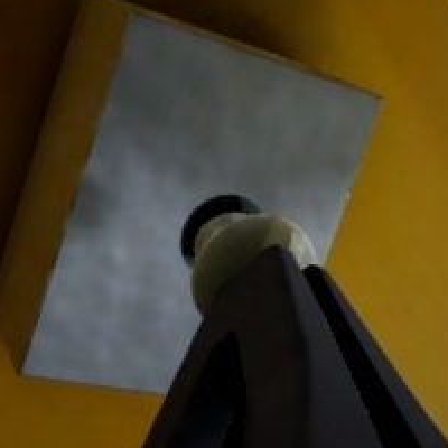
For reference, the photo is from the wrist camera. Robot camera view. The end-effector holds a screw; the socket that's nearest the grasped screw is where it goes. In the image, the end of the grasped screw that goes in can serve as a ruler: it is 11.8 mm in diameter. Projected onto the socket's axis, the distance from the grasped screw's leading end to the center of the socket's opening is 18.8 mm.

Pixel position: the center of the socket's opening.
(224, 238)
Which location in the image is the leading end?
(226, 242)
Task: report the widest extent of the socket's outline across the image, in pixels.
92
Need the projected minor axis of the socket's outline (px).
82
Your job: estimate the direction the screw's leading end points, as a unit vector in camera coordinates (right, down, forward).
[-0.41, -0.34, 0.85]
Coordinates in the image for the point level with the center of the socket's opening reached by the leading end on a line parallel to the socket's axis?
(192, 210)
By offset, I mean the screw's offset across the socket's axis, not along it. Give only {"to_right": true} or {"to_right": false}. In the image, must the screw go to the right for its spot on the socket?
{"to_right": true}
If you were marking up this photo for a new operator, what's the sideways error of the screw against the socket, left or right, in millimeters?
Left, 5.8 mm
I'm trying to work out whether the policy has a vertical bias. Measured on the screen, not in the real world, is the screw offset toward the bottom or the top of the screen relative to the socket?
Top
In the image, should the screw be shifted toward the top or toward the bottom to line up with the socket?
Toward the bottom
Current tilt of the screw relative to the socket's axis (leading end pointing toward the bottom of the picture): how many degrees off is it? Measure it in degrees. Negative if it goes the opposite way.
-2
